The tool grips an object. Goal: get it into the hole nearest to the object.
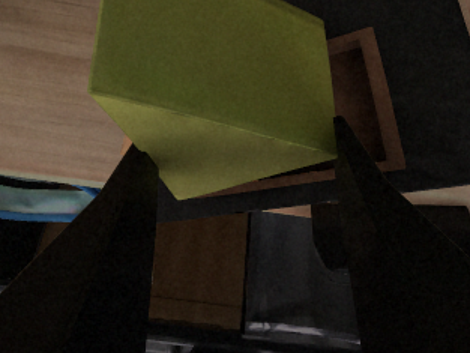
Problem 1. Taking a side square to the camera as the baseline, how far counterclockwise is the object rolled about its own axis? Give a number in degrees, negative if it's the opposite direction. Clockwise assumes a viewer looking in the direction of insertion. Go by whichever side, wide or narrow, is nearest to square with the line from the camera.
24
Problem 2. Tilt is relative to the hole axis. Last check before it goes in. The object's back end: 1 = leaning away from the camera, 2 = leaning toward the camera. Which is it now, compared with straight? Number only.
1
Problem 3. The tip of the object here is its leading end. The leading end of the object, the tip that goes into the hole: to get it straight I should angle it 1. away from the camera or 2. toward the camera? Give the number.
1
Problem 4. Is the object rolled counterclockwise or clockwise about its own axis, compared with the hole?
Counterclockwise
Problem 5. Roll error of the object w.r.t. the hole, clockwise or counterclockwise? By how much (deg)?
Counterclockwise, 3 degrees
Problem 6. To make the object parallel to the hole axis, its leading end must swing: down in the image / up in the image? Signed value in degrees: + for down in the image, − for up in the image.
-10
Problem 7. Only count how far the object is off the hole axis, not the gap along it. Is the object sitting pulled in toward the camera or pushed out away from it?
Pulled in toward the camera, 3.3 mm.
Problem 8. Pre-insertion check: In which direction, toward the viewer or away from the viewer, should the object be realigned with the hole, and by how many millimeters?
Away from the viewer, 3.3 mm
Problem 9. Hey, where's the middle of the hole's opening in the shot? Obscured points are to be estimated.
(277, 118)
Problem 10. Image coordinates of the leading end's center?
(247, 118)
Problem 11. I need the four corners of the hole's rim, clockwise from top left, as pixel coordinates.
(190, 85), (359, 39), (389, 160), (203, 189)
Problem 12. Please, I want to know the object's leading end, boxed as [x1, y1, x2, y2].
[180, 21, 345, 201]
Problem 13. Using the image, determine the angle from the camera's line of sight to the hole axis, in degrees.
27 degrees
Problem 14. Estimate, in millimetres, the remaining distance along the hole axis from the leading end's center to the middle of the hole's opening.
27.7 mm
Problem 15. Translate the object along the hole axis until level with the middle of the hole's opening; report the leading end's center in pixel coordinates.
(285, 118)
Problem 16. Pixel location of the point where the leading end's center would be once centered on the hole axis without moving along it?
(239, 117)
